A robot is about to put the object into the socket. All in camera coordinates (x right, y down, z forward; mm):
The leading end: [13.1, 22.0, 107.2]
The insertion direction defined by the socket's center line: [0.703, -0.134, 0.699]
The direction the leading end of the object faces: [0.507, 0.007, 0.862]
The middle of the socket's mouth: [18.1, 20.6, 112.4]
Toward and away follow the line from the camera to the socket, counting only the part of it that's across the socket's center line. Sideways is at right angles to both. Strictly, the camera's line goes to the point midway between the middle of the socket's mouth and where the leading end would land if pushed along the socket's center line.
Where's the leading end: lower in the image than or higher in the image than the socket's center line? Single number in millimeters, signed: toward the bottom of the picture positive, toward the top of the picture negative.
0.4
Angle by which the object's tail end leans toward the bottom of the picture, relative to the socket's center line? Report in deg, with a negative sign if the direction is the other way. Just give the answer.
-1
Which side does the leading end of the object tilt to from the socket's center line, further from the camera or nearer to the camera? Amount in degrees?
further, 17 degrees
